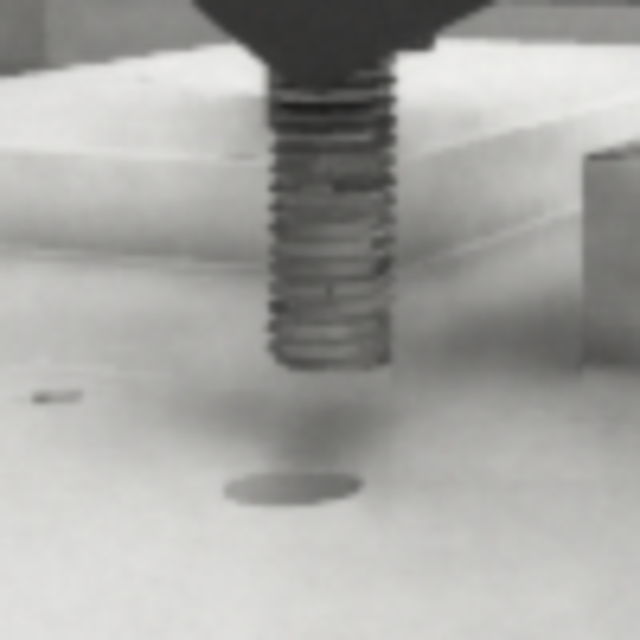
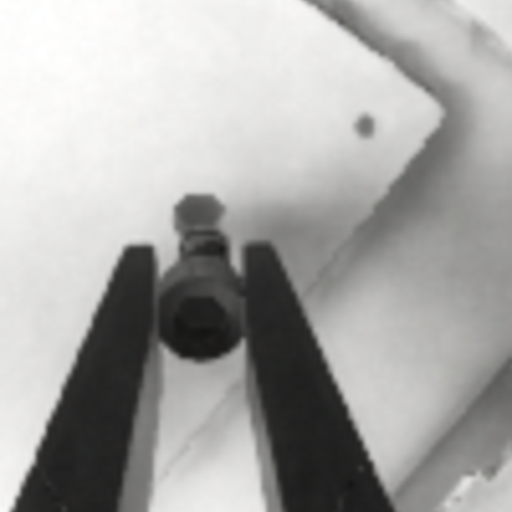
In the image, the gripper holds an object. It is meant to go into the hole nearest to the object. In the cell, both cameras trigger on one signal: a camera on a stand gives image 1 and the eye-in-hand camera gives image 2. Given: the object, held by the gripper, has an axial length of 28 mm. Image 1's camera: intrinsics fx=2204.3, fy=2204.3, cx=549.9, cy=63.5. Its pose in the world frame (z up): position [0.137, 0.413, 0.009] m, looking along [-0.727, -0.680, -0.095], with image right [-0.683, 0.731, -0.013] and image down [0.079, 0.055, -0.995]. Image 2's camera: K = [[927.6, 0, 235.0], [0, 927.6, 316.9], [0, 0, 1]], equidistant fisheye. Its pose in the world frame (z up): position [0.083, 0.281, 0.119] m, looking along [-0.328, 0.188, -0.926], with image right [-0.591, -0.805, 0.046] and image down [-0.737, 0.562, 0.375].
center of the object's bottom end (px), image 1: (329, 357)
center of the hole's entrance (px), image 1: (292, 484)
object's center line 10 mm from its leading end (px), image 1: (332, 204)
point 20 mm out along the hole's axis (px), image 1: (284, 176)
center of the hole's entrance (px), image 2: (199, 218)
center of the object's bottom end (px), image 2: (203, 248)
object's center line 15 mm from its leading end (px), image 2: (202, 283)
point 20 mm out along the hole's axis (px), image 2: (201, 255)
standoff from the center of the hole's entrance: 8.1 mm
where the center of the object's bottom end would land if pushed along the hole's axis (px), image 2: (203, 233)
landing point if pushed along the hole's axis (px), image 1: (332, 480)
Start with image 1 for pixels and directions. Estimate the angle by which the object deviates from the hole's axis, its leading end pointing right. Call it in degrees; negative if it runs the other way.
-2
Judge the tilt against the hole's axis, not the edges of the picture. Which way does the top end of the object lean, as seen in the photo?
Right
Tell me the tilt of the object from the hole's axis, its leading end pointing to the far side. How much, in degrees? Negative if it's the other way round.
1
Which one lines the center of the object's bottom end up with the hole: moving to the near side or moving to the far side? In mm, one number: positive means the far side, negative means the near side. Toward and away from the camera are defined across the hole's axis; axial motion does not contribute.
-0.7
